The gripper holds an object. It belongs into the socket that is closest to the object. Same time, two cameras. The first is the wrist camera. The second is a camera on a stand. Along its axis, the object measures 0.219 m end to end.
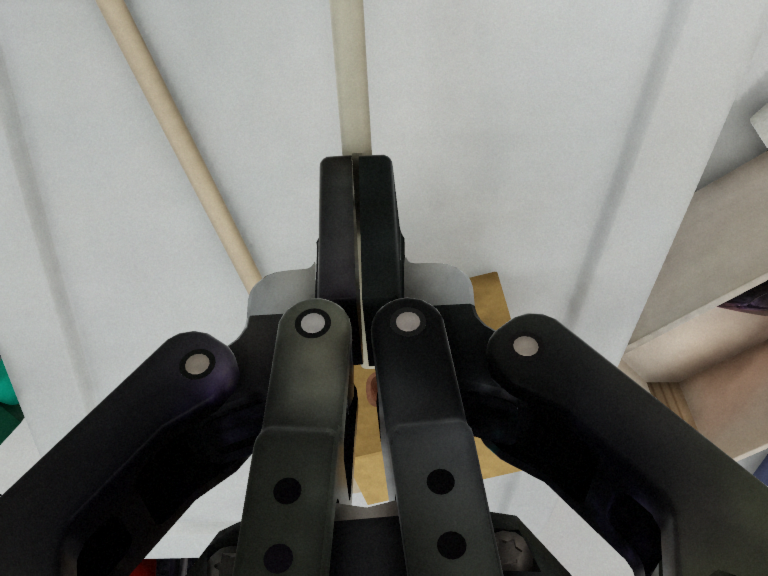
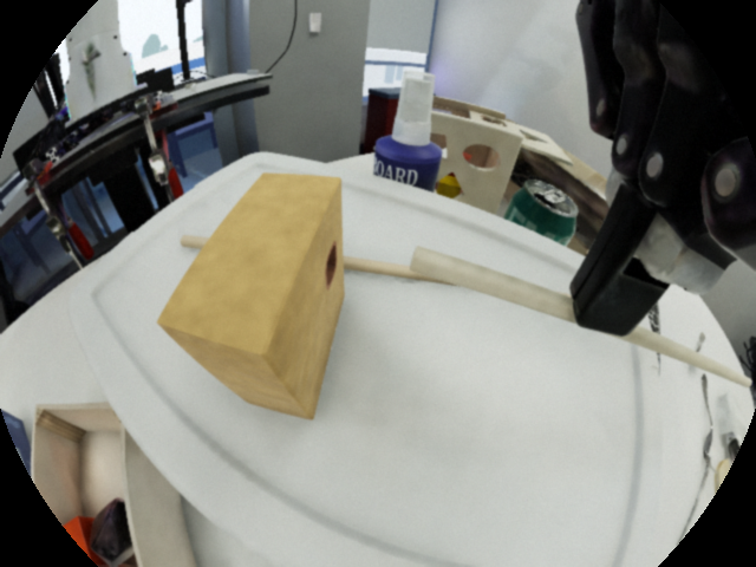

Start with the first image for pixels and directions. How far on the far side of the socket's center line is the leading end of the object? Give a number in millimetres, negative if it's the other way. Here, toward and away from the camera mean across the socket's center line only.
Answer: -8
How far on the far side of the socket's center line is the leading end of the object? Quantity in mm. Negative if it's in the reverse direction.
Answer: -8
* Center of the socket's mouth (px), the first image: [388, 386]
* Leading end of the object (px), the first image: [371, 360]
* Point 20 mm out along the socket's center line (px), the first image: [371, 342]
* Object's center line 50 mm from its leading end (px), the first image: [361, 211]
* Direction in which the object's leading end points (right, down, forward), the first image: [0.03, 0.70, 0.72]
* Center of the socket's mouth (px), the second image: [331, 265]
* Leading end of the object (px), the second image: [412, 257]
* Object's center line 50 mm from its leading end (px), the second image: [575, 311]
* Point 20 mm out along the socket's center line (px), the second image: [400, 275]
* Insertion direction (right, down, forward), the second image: [-0.99, -0.15, 0.03]
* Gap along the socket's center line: 22 mm
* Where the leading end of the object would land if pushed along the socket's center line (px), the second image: [330, 245]
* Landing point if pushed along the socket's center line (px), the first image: [391, 409]
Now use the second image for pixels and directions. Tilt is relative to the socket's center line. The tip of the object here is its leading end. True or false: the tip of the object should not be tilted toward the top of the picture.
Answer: True
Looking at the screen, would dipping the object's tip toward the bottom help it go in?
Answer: Yes
